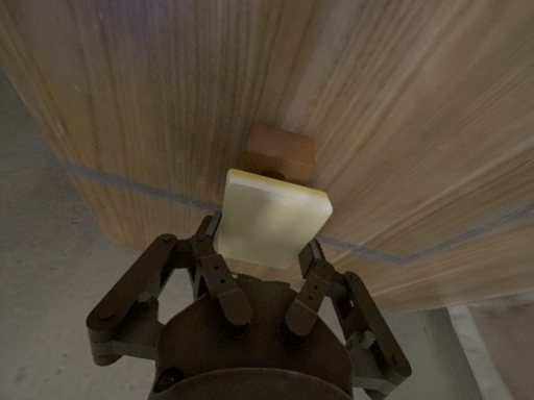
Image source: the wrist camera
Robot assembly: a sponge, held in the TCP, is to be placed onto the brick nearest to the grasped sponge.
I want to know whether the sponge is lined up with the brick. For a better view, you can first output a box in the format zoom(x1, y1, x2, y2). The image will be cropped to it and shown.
zoom(160, 120, 360, 320)
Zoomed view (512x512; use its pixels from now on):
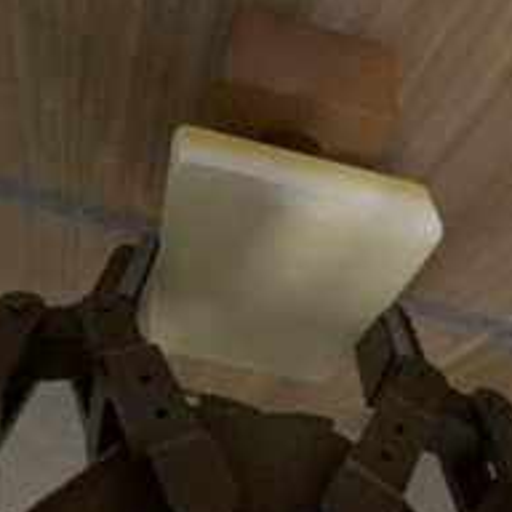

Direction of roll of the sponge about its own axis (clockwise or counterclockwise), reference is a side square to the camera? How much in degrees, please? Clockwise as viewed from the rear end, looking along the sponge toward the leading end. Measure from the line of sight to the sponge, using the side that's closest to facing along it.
clockwise, 9 degrees

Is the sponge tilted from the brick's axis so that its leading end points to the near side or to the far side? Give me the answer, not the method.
far side

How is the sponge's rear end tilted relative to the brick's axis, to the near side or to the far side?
near side

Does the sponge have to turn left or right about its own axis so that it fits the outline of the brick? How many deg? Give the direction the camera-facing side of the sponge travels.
left, 1 degree

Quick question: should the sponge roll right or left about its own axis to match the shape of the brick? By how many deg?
left, 1 degree

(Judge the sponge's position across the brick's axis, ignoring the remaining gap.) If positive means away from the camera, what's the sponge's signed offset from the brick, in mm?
+9 mm

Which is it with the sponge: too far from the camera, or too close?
Too far from the camera, 9 mm.
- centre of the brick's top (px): (272, 209)
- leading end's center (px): (265, 258)
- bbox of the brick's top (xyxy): [186, 73, 402, 294]
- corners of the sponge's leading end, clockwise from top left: (178, 118), (429, 182), (318, 345), (153, 310)
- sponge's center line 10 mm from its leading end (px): (261, 282)
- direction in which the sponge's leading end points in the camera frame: [0.10, -0.73, 0.68]
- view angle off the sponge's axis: 53 degrees
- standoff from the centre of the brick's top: 15 mm
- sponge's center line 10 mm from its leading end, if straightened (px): (261, 283)
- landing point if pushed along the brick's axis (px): (270, 224)
